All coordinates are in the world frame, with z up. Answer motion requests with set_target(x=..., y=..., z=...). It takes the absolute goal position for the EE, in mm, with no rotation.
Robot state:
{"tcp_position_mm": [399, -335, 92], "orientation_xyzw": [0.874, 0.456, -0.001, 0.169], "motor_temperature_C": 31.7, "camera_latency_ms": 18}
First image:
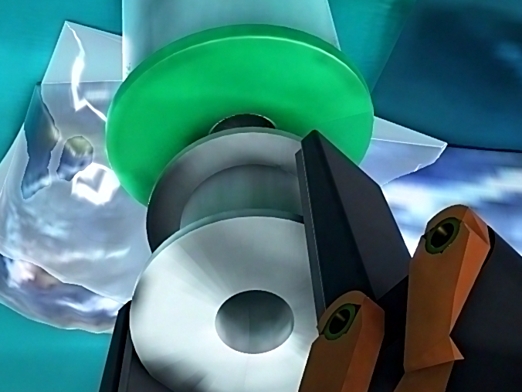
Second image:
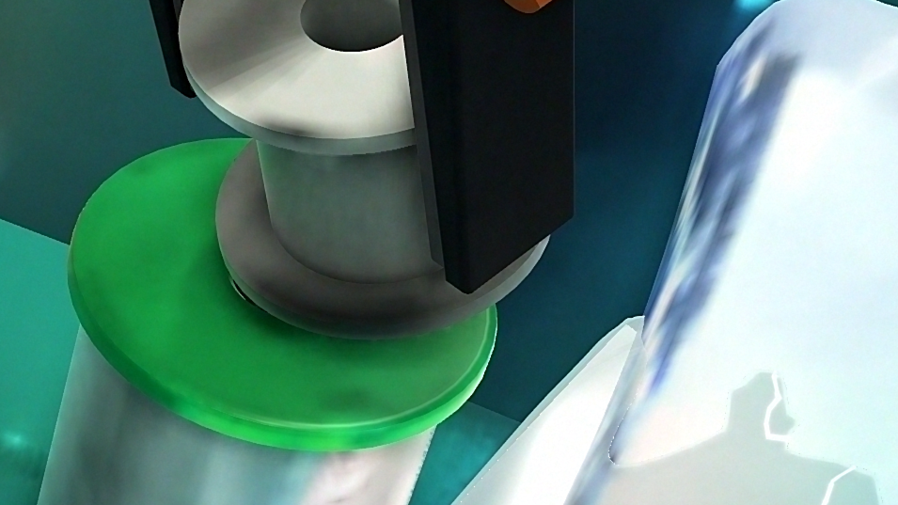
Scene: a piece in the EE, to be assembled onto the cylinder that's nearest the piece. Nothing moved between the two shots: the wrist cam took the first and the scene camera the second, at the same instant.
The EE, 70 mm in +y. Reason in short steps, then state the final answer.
Now at [399, -335, 92]
Move by [0, 70, 0]
x: 399 + 0 = 399
y: -335 + 70 = -265
z: 92 + 0 = 92
Answer: set_target(x=399, y=-265, z=92)

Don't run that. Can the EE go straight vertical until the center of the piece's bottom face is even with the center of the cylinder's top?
set_target(x=399, y=-335, z=77)
